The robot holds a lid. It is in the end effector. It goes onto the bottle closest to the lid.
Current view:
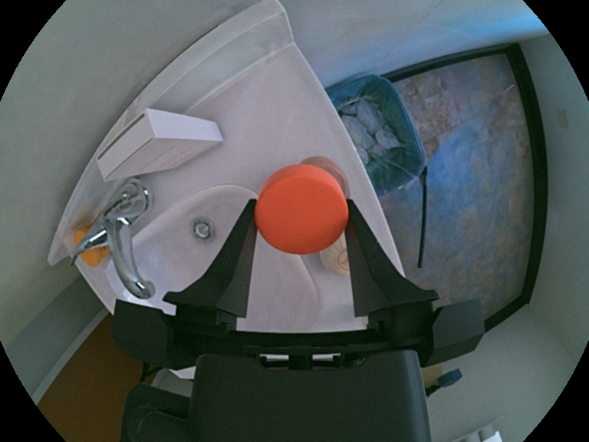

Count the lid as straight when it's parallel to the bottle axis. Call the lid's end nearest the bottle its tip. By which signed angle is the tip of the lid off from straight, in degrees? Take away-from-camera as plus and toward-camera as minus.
-10°
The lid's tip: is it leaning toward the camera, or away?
toward
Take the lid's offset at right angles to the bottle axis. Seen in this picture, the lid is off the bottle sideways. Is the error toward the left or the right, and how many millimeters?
Toward the left, 12.4 mm
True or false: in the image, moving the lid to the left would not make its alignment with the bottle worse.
False
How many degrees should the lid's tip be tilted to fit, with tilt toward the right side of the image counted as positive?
5°
